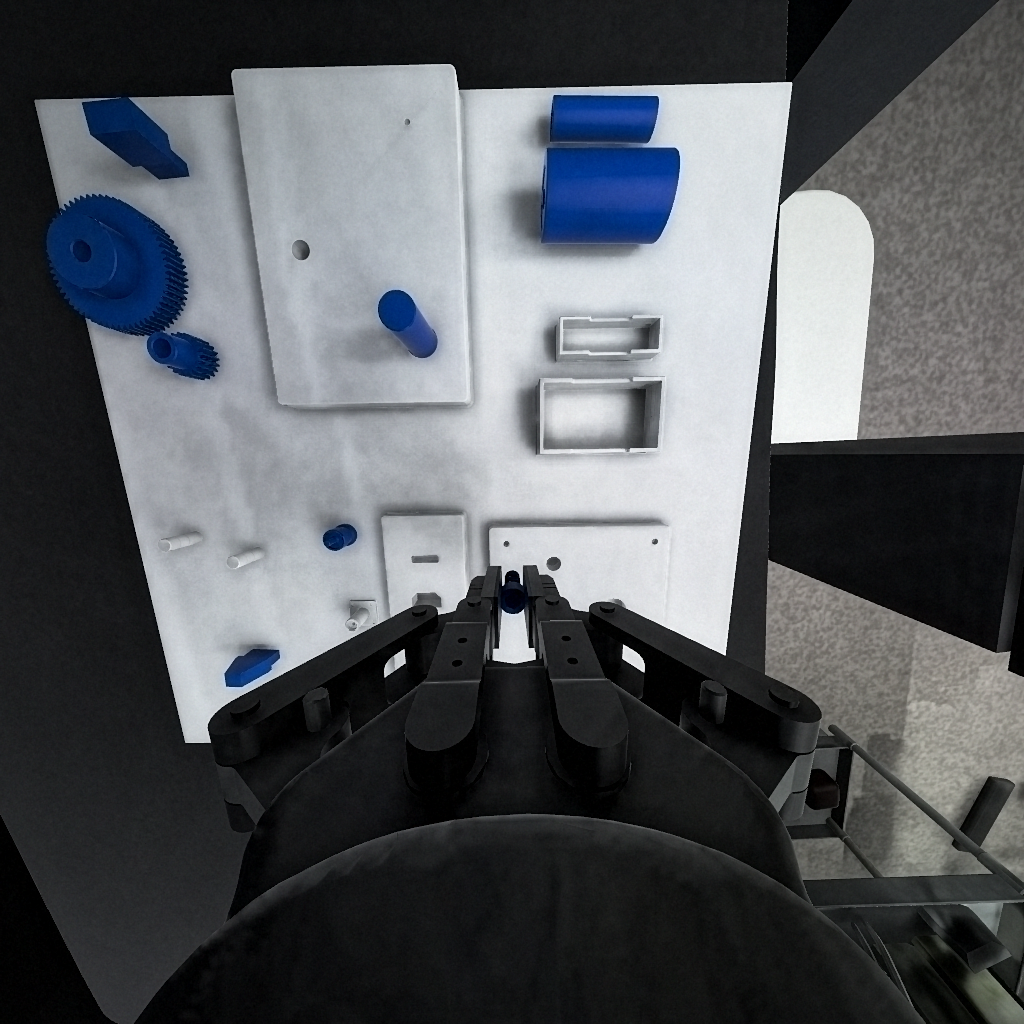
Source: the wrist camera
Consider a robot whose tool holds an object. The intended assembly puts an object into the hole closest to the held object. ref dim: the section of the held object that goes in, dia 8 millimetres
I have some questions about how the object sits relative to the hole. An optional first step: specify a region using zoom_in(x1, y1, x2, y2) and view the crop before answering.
zoom_in(430, 490, 580, 640)
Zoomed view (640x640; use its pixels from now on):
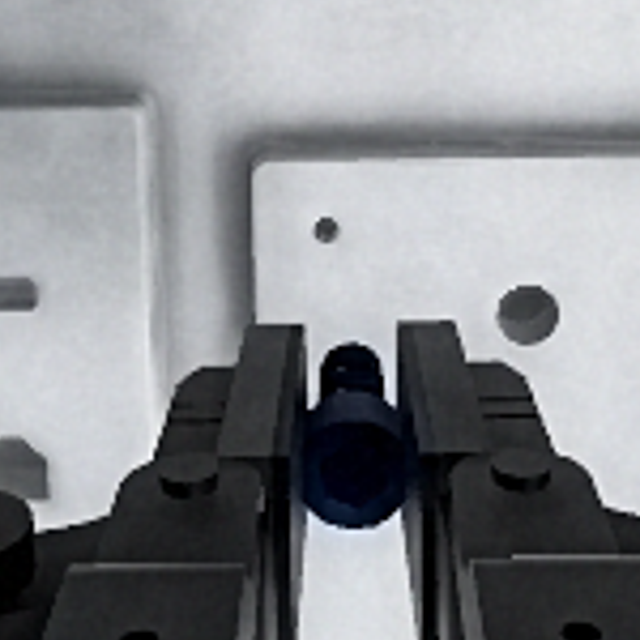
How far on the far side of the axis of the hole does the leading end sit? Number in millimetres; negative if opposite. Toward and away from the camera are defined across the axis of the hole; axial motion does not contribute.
-6.3
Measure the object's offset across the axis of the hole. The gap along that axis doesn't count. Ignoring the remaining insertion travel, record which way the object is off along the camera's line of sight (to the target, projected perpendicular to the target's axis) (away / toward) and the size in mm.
Toward, 6.3 mm
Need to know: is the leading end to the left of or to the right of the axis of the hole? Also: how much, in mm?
24.7 mm left
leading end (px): (351, 372)
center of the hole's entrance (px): (527, 315)
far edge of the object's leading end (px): (357, 402)
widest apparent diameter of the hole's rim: 62 px
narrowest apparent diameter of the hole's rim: 58 px
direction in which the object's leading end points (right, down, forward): [-0.01, -0.18, 0.98]
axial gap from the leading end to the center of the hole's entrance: 25.8 mm
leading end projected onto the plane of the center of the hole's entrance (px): (351, 304)
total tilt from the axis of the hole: 1°
